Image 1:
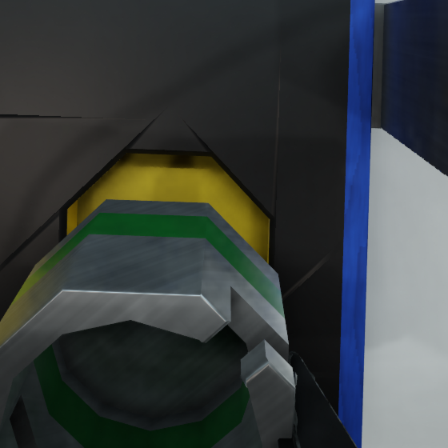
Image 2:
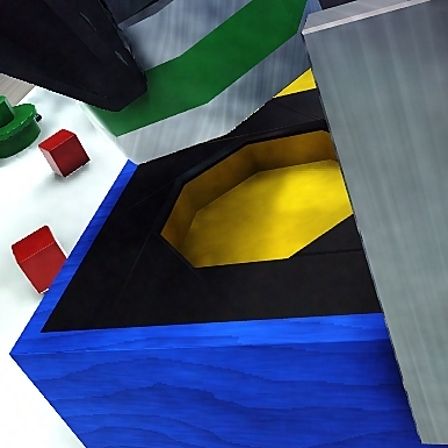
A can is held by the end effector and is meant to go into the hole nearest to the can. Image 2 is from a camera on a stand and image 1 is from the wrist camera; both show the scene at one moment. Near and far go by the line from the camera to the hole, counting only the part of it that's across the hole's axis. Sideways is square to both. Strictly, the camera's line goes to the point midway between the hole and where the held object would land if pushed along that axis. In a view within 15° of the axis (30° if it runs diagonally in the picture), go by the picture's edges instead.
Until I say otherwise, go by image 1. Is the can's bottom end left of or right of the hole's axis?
right
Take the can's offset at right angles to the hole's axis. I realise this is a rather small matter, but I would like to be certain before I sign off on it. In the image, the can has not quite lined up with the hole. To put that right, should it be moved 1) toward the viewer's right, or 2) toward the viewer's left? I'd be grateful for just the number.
2
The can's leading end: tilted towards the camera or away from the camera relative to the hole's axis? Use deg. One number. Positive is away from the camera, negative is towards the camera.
-6
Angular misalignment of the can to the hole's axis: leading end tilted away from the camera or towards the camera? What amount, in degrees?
6 degrees towards
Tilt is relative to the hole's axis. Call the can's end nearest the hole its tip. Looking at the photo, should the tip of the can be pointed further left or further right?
It should be pointed further right.
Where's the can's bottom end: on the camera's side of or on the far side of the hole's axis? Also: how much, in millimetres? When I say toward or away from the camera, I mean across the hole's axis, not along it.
0.5 mm to the far side
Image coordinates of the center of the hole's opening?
(163, 259)
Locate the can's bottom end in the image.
(155, 315)
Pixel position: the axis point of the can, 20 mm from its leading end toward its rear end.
(140, 392)
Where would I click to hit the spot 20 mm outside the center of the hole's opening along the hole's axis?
(148, 296)
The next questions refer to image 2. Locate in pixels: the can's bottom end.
(211, 83)
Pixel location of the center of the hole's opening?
(262, 186)
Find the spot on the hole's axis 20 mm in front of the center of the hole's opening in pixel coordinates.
(228, 99)
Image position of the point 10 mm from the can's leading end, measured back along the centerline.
(183, 34)
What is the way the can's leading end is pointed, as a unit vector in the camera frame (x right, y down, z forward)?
[0.49, 0.69, 0.53]
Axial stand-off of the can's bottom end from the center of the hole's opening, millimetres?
24.8 mm
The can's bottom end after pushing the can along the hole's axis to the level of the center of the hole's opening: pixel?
(254, 192)
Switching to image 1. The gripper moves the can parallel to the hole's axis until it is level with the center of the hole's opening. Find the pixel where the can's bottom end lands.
(173, 265)
